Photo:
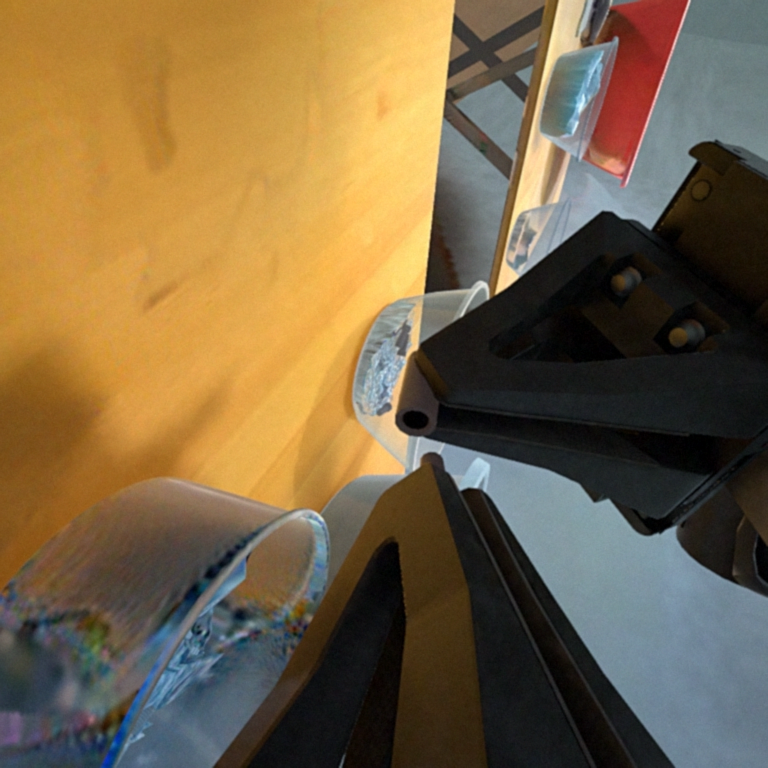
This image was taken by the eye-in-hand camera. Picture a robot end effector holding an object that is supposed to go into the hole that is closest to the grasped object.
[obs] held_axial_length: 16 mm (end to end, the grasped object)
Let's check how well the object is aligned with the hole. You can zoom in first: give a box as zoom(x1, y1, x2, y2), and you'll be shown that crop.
zoom(380, 380, 510, 510)
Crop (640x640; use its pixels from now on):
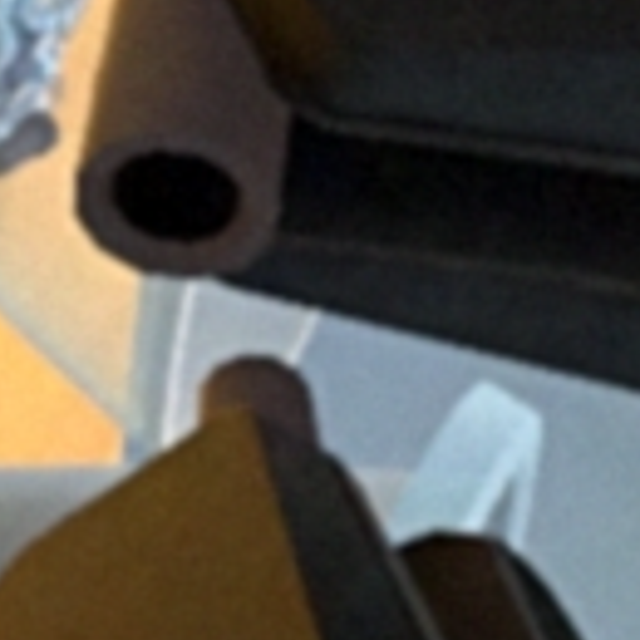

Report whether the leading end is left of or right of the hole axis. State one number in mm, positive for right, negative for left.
+4.5

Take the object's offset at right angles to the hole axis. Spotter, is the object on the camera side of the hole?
No

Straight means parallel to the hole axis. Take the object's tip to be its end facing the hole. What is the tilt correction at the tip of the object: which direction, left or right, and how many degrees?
Right, 7°

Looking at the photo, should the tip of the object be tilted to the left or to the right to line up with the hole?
To the right.

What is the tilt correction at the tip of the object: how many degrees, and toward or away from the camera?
11° toward the camera

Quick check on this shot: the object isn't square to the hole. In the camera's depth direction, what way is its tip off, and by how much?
Away from the camera, 11°
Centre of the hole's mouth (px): [173, 207]
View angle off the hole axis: 43 degrees
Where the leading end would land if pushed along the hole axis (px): [272, 274]
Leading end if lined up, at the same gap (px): [150, 331]
